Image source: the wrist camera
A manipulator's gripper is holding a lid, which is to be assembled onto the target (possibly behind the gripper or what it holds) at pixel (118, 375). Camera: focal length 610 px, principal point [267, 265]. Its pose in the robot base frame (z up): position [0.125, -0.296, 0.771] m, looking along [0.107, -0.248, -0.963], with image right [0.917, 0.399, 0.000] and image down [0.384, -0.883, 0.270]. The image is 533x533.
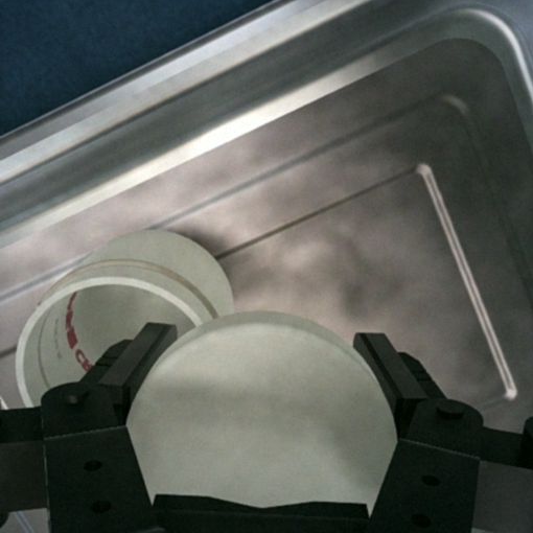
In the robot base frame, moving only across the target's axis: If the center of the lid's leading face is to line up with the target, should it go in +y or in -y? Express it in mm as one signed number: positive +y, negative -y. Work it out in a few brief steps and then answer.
Move right ≈ -32.5 mm, along [0.99, 0.15, 0.00]
Move away from the camera ≈ -0.5 mm, along [0.15, -0.99, 0.00]
y: -32.5 × 0.15 + -0.5 × -0.99 = -4.4 mm
Answer: -4.4
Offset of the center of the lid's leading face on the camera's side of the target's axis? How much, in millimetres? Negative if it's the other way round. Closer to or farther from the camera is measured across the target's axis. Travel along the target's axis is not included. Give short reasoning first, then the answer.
Leading end at [261, 434], target at [118, 375]
Gap along the axis ≈ 9.6 mm
Pushed straight on, it lands at [261, 411]
Its miss has a component of 1.9 px away from the camera
Scale that way ≈ 4.09 px/mm
Offset = 1.9 / 4.09 = 0.5 mm
Answer: -0.5
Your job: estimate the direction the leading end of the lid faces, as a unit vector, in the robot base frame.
[0.05, -0.09, -0.99]
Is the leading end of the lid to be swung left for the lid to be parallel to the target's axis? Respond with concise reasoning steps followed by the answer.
Leading end at [261, 434]
10 mm back along its center line: [260, 457]
If it were straight, that would be at [260, 462]
The difference has a component of 1.7 px left
At about 5.17 px/mm, that's 1.7 / 5.17 = 0.3 mm
Its tail end leans asin(0.3 / 10) = 2° that way, so its leading end points right
Answer: Yes
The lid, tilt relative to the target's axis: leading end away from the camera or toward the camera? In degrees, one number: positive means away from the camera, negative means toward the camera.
6
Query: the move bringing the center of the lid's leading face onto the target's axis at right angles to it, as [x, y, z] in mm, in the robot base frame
[-32.2, -4.4, 0.0]
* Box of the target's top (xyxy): [14, 276, 221, 465]
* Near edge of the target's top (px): [139, 278]
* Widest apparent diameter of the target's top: 209 px
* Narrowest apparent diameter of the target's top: 186 px
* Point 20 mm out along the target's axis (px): [93, 422]
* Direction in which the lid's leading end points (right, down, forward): [0.01, -0.17, 0.99]
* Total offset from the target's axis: 32.5 mm
